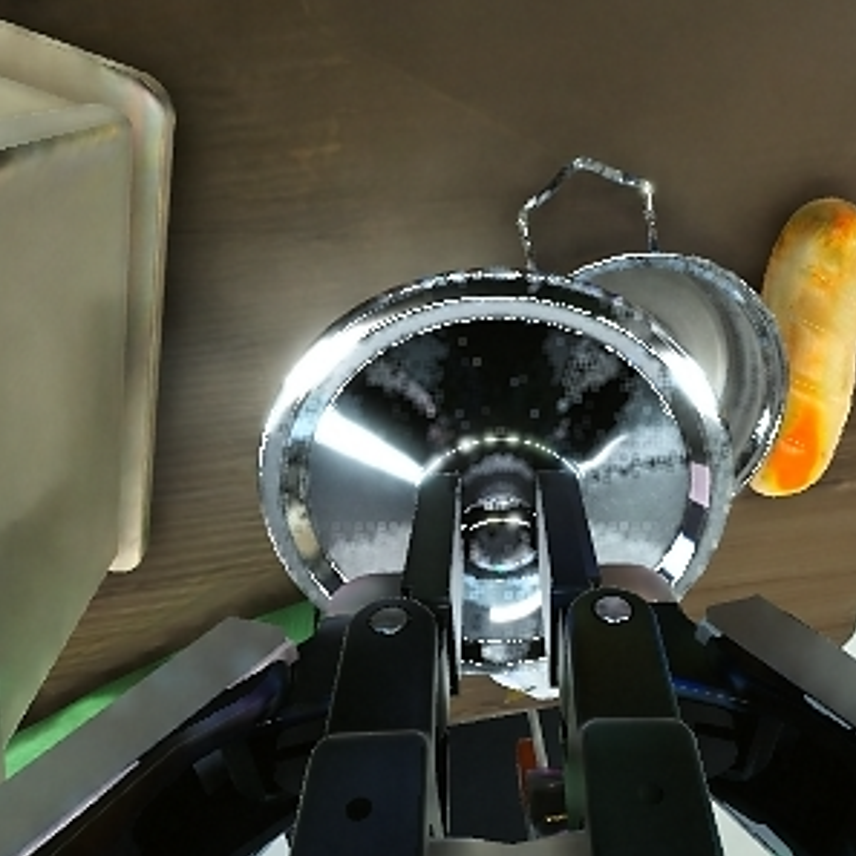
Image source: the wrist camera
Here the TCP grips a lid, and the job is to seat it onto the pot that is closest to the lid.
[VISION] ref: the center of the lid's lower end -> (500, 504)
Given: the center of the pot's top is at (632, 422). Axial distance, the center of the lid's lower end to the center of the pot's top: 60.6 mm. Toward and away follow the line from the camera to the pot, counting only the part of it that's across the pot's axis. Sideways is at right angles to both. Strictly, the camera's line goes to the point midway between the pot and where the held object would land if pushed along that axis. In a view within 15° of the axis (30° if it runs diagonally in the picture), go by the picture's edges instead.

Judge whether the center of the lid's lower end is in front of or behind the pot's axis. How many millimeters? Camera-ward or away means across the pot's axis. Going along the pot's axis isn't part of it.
In front, 31 mm

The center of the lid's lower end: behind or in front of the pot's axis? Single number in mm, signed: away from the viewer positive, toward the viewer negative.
-31

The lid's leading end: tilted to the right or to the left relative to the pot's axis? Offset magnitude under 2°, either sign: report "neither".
Right

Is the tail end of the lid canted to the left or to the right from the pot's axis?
Left

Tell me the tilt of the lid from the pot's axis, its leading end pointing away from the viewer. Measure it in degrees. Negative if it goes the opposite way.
2

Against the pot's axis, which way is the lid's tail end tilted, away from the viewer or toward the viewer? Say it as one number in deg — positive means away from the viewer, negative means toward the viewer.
-2
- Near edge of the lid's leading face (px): (404, 321)
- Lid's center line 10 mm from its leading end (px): (501, 531)
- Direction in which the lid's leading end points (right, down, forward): [-0.06, -0.57, 0.82]
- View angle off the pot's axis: 31°
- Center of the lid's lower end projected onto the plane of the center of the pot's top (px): (476, 389)
